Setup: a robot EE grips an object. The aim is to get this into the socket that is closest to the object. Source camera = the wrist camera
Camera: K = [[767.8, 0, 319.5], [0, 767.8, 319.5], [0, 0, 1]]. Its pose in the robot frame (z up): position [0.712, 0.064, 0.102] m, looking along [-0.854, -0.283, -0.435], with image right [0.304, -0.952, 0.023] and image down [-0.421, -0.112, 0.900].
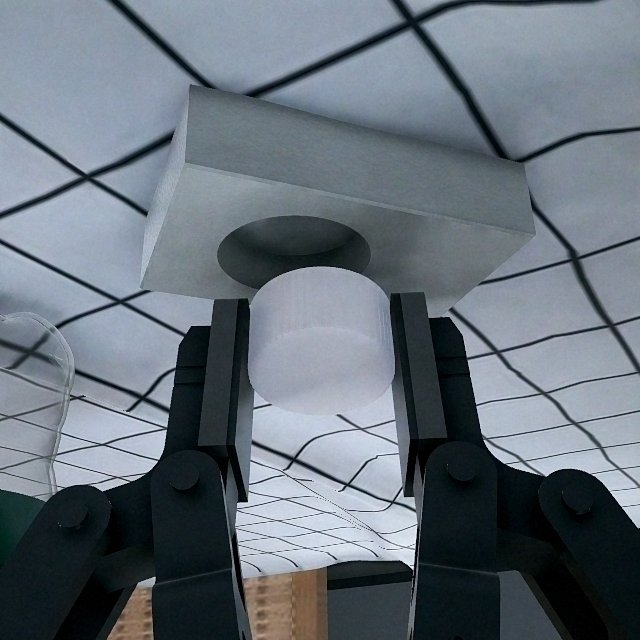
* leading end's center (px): (320, 315)
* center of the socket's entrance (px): (294, 258)
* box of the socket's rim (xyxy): [217, 215, 370, 293]
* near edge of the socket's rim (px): (292, 215)
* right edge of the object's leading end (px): (390, 314)
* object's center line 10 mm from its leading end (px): (321, 351)
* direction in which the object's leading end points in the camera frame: [-0.02, -0.76, 0.65]
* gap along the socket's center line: 7.3 mm
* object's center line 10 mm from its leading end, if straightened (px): (321, 357)
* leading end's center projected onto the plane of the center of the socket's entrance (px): (319, 286)
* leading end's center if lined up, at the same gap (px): (294, 288)
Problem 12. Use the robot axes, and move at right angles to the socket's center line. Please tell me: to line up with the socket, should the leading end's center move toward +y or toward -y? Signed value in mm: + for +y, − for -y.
8.9
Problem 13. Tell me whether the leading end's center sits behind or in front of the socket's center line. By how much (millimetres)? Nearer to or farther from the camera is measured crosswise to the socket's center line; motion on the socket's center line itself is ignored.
12.7 mm behind
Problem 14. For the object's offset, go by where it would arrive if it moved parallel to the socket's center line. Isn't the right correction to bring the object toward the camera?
Yes
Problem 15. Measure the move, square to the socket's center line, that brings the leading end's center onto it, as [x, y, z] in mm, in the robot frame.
[10.5, 8.9, 0.0]
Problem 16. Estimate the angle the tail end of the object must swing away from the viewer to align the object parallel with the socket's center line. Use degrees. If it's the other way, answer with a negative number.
15
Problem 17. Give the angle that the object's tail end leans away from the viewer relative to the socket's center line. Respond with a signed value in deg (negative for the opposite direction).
-15
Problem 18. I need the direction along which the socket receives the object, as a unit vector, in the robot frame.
[0.00, 0.00, -1.00]
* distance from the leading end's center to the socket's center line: 13.8 mm
